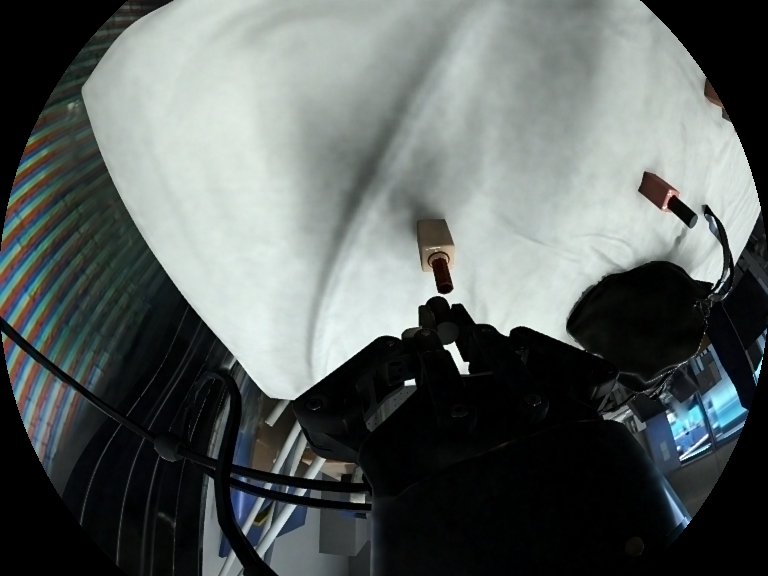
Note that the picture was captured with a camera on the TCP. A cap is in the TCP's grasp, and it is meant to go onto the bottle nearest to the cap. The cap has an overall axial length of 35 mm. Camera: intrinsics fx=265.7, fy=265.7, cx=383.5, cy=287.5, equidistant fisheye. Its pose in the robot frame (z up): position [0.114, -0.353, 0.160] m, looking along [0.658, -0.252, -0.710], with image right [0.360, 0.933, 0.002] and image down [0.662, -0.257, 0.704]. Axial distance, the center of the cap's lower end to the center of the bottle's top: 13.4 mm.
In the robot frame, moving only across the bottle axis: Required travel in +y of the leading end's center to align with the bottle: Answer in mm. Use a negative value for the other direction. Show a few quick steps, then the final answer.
Move right ≈ 8.7 mm, along [0.08, 1.00, 0.00]
Move away from the camera ≈ -2.1 mm, along [1.00, -0.08, 0.00]
y: 8.7 × 1.0 + -2.1 × -0.08 = 8.9 mm
Answer: 8.9

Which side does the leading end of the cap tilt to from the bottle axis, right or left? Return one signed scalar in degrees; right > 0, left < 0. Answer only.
-5

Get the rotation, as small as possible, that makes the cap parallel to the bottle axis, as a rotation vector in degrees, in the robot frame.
[7, 21, 0]

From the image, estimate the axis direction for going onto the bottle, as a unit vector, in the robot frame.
[0.00, 0.00, -1.00]

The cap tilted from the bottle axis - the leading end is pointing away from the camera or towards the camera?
Away

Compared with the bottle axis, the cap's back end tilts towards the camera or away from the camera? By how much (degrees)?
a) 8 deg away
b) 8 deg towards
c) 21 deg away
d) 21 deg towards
d

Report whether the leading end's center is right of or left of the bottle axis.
Left

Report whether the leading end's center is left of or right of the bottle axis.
Left

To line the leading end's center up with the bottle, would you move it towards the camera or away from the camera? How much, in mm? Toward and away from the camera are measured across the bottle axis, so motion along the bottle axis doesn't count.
Towards, 2.1 mm

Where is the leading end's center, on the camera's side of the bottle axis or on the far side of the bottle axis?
Far side

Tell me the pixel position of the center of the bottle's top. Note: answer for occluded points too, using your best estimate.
[445, 288]

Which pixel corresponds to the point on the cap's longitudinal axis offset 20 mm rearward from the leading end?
[441, 321]

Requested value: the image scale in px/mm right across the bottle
1.4

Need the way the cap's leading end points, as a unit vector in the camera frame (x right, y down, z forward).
[0.01, -0.39, 0.92]

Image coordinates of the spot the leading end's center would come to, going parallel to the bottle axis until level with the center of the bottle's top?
[434, 292]

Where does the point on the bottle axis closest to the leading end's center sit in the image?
[448, 302]
